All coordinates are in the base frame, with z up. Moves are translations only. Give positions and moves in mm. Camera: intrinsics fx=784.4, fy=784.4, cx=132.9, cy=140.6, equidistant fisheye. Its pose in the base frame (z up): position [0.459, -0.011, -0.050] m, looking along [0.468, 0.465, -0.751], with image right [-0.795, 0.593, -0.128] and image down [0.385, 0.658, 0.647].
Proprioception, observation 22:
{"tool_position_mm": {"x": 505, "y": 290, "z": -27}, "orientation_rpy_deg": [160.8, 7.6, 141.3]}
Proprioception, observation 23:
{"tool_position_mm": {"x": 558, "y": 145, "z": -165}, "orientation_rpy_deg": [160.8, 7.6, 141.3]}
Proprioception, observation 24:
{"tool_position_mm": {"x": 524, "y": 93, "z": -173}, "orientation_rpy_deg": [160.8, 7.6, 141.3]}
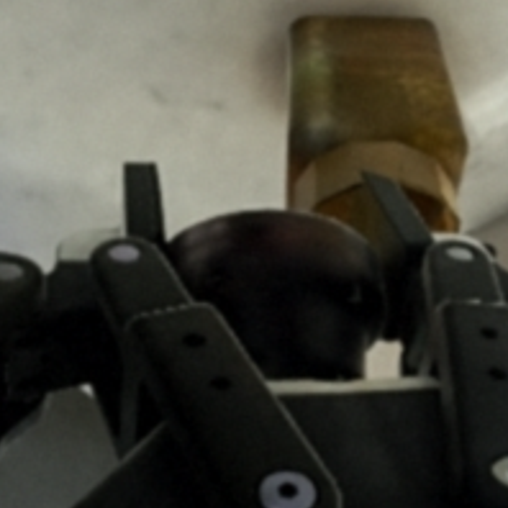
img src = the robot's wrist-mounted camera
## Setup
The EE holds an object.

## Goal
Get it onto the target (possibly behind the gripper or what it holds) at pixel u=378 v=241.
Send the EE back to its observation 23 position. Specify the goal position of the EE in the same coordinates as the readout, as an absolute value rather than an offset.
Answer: {"x": 558, "y": 145, "z": -165}

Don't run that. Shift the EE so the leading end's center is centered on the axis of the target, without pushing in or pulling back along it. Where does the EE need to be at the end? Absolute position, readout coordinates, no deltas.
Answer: {"x": 507, "y": 117, "z": -173}

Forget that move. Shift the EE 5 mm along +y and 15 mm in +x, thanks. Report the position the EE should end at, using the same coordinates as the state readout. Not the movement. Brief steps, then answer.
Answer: Now at {"x": 524, "y": 93, "z": -173}
Move by {"x": 15, "y": 5, "z": 0}
x: 524 + 15 = 539
y: 93 + 5 = 98
z: -173 + 0 = -173
So: {"x": 539, "y": 98, "z": -173}
